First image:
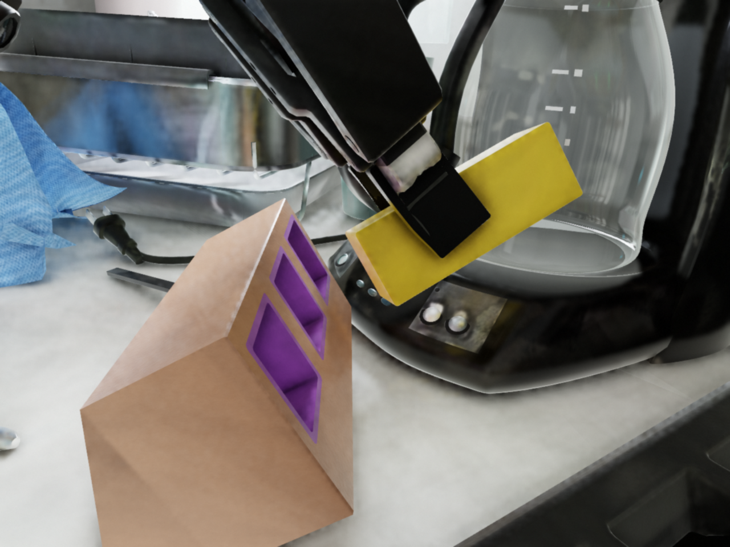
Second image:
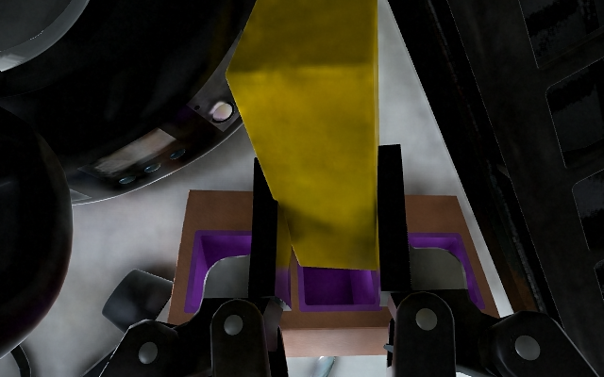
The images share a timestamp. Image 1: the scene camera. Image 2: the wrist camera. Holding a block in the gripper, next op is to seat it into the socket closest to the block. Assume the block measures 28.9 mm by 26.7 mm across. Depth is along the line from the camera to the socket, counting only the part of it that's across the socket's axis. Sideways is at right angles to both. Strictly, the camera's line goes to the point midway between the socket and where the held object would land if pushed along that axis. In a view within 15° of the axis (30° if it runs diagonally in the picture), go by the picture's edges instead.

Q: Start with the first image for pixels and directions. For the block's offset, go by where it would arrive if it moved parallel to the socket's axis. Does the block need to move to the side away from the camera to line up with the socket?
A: No
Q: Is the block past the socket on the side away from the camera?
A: Yes
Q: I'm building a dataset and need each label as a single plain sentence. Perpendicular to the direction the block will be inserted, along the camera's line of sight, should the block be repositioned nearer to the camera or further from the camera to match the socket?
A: It should be repositioned nearer to the camera.
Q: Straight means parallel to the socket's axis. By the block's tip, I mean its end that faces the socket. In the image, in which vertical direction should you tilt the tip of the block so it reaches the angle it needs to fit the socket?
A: Up
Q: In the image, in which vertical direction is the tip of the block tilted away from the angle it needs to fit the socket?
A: Down
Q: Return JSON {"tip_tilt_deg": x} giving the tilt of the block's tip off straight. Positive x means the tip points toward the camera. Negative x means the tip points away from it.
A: {"tip_tilt_deg": 15}
